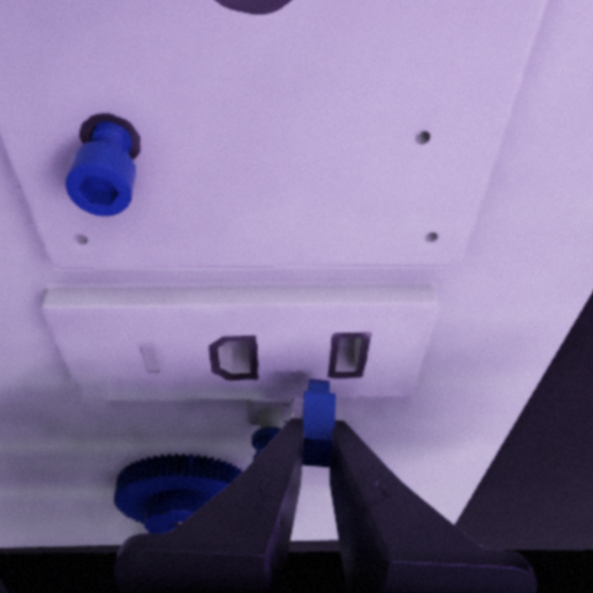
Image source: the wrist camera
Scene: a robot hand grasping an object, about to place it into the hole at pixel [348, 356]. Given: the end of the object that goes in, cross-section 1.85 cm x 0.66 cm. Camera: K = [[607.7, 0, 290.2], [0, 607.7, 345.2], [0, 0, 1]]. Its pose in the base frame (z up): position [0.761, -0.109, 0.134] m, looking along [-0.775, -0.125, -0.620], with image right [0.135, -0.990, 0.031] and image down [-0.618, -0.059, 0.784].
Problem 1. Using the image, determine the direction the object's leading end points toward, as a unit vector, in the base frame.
[-0.39, -0.11, -0.91]

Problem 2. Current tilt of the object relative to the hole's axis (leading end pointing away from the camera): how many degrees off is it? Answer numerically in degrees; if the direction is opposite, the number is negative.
+24

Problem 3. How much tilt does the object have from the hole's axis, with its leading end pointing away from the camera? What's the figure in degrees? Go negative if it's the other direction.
+24

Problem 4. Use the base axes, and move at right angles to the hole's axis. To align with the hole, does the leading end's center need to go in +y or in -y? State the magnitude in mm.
9.2 mm -y

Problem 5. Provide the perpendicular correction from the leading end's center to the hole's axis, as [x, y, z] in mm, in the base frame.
[11.9, -9.2, 0.0]

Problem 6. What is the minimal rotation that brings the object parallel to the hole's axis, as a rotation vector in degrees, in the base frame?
[7, -23, 0]

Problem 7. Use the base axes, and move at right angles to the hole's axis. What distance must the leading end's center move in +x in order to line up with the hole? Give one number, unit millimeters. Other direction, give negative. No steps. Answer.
+11.9

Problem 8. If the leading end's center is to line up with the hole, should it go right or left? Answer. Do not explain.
Right

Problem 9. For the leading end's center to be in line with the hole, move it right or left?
Right

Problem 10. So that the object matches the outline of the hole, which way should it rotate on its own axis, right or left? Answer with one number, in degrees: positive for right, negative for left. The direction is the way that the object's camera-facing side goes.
-3

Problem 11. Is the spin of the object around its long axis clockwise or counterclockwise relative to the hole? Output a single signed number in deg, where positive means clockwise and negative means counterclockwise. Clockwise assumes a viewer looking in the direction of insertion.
+3

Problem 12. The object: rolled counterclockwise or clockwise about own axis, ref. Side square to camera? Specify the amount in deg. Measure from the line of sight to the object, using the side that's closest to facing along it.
6 deg clockwise

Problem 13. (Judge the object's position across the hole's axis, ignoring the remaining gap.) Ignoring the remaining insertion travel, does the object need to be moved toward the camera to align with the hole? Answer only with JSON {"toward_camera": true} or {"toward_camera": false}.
{"toward_camera": true}

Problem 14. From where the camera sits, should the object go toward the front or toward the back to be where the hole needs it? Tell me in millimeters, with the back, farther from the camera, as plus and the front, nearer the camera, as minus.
-9.3 mm

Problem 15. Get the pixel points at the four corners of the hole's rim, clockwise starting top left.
[339, 337], [363, 337], [356, 373], [334, 374]

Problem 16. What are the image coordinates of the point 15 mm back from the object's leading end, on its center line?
[316, 430]

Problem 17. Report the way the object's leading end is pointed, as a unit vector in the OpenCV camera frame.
[0.03, -0.47, 0.88]

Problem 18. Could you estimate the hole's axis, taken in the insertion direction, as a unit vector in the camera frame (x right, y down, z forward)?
[-0.03, -0.78, 0.62]

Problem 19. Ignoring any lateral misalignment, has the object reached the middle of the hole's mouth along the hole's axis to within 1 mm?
No

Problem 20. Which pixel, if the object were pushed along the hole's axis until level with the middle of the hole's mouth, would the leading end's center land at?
[314, 376]

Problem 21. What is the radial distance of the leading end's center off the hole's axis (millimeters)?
15.0
